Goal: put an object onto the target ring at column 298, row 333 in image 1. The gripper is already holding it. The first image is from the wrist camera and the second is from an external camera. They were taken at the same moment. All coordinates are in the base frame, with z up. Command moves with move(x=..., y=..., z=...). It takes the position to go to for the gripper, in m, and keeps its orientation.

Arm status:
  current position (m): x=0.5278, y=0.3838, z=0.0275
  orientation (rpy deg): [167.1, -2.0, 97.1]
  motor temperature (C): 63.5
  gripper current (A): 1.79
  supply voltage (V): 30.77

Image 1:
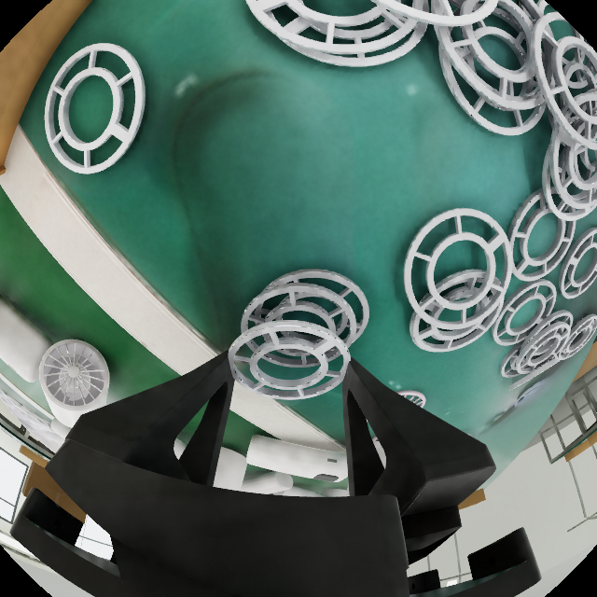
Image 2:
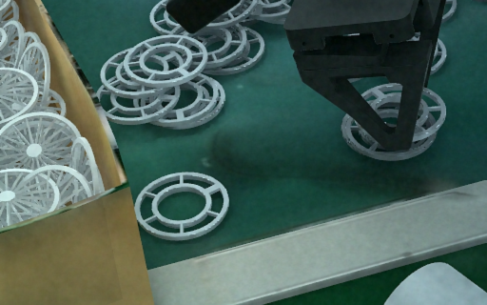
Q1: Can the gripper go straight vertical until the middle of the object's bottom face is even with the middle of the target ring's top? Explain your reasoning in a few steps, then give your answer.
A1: Now at x=0.5278, y=0.3838, z=0.0275
Move by x=0.0000, y=0.0000, z=-0.0121
x: 0.5278 + 0.0000 = 0.5278
y: 0.3838 + 0.0000 = 0.3838
z: 0.0275 - 0.0121 = 0.0154
=> move(x=0.5278, y=0.3838, z=0.0154)
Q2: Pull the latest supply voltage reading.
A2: 30.77 V
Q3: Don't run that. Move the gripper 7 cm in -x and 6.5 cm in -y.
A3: move(x=0.4578, y=0.3188, z=0.0275)
